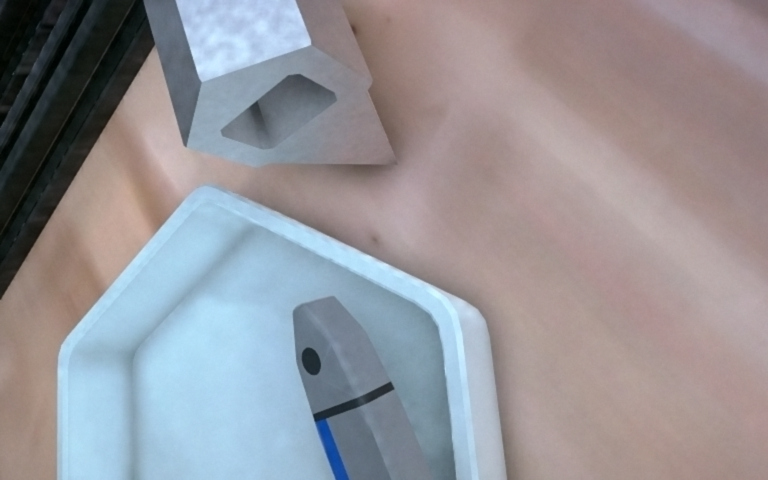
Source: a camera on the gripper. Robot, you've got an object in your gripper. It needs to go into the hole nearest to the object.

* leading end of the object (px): (312, 300)
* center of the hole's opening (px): (280, 115)
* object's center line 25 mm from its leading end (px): (379, 468)
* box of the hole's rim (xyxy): [215, 70, 342, 151]
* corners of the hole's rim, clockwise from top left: (215, 134), (293, 70), (342, 96), (268, 151)
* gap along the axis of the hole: 32.6 mm
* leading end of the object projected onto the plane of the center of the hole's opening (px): (252, 117)
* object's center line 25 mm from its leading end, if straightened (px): (370, 475)
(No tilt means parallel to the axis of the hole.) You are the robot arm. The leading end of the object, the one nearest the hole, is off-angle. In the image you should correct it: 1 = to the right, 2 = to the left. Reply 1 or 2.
1
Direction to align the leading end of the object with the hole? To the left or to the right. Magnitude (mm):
right, 4.4 mm
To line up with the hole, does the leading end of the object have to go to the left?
no
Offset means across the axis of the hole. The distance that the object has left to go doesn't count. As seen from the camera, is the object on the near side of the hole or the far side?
near
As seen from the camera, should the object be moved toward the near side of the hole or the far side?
far
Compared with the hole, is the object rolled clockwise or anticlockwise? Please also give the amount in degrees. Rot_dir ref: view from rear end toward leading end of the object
anticlockwise, 13.8°
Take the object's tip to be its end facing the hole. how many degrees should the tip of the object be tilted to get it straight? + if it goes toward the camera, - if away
-6.3°
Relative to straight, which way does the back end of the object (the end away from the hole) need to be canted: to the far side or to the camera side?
Camera side
